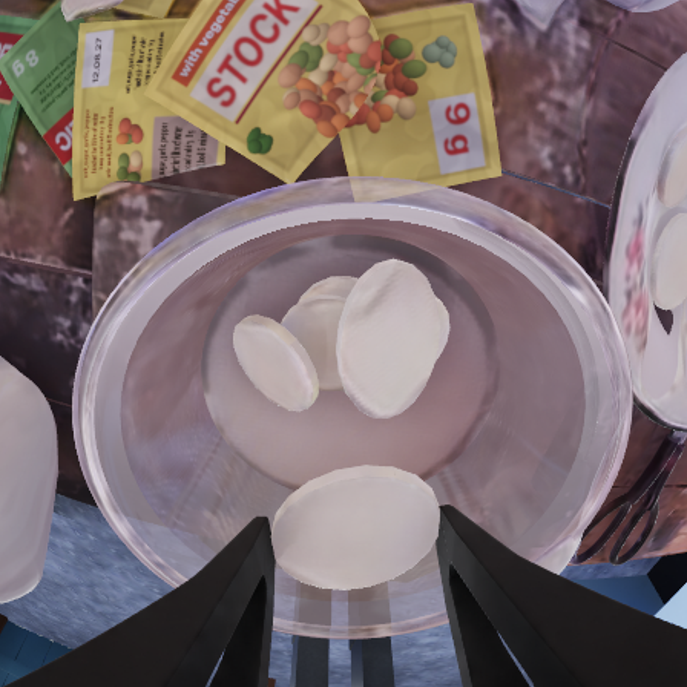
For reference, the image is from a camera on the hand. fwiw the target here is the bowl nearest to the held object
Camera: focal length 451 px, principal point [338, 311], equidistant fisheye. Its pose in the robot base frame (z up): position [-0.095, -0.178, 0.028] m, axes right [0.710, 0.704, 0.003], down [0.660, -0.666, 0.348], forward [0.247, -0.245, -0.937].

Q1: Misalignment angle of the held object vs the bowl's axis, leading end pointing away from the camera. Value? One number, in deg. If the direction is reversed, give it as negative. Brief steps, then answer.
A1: If it were straight, the held object would be seen about 48° from end-on
It's seen about 44° from end-on
Its back end leans 48 - 44 = 4° nearer to the camera, so its leading end points further from the camera
Answer: 4
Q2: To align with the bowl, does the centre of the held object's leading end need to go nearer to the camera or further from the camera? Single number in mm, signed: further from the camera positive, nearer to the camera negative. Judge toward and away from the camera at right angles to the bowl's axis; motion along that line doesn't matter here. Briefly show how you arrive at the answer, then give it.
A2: Leading end at [354, 527], bowl at [358, 498]
Gap along the axis ≈ 19.7 mm
Pushed straight in, it lands at [352, 476]
Its miss has a component of 21.7 px nearer to the camera
Scale that way ≈ 2.46 px/mm
Offset = 21.7 / 2.46 = 8.8 mm
Answer: 8.8
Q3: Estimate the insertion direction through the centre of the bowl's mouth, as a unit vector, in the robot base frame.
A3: [0.00, 0.00, -1.00]
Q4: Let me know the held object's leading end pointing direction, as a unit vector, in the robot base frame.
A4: [0.04, -0.05, -1.00]
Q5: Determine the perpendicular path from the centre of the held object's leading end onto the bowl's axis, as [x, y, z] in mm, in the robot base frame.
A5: [7.5, -4.8, 0.0]
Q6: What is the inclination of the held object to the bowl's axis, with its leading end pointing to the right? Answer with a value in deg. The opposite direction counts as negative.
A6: 0
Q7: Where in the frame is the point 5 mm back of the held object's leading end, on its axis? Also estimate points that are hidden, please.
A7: [355, 540]
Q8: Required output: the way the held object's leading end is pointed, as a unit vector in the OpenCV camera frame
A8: [-0.01, -0.29, 0.96]
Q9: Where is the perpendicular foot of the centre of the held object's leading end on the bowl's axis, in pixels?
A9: [361, 548]
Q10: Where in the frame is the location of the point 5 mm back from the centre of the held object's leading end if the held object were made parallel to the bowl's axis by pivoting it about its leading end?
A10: [355, 541]
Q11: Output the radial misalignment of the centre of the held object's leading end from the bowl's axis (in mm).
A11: 8.9 mm
